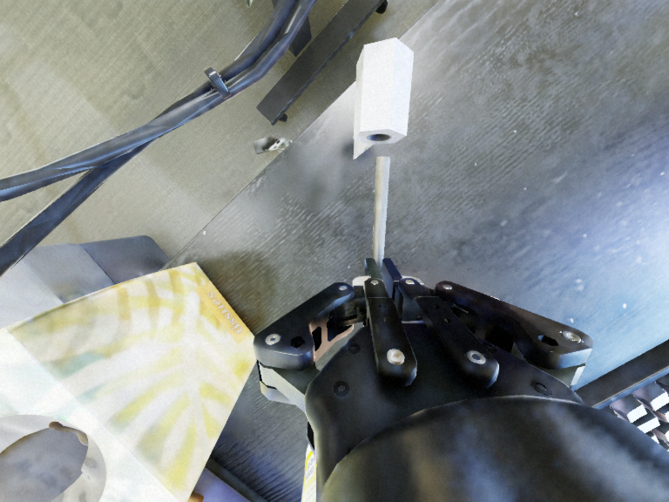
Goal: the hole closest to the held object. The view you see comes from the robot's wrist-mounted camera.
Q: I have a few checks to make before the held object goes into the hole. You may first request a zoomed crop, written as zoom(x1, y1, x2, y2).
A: zoom(340, 90, 440, 190)
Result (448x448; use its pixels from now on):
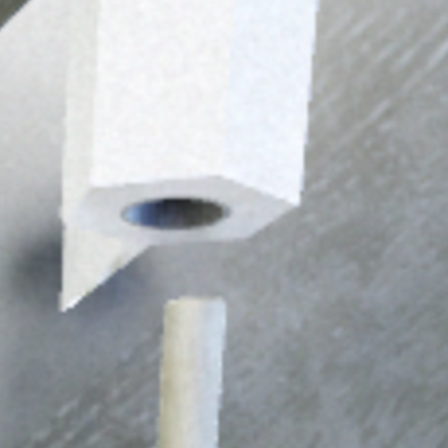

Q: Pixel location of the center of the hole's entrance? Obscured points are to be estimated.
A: (175, 214)

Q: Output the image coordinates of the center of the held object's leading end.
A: (195, 299)

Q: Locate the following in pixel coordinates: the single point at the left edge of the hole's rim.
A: (126, 215)

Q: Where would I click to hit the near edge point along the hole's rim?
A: (175, 198)

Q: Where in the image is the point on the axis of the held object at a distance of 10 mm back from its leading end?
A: (191, 373)

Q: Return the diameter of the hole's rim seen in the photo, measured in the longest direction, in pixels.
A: 97

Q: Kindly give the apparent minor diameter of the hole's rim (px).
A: 29

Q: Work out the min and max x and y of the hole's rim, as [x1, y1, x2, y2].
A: [127, 198, 223, 228]

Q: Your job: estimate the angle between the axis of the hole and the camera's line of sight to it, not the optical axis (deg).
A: 74

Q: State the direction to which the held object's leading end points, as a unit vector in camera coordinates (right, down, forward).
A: [-0.01, -0.94, -0.35]

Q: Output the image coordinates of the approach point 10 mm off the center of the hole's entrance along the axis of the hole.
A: (170, 291)

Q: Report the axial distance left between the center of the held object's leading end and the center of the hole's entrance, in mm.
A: 10.2

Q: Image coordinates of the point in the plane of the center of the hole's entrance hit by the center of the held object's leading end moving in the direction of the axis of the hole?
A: (200, 223)

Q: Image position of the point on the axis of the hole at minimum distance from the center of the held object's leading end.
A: (169, 292)

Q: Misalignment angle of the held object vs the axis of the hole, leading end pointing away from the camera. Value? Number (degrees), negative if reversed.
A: -9

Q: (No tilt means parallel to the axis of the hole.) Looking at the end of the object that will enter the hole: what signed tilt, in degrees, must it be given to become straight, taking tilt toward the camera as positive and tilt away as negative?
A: -9°

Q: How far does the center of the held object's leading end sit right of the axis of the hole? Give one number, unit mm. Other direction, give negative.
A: 3.6

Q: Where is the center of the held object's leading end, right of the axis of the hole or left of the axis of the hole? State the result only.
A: right

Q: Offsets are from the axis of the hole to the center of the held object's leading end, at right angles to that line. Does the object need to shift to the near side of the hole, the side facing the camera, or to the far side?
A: near

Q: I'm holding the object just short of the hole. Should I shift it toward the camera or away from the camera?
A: I should shift it toward the camera.
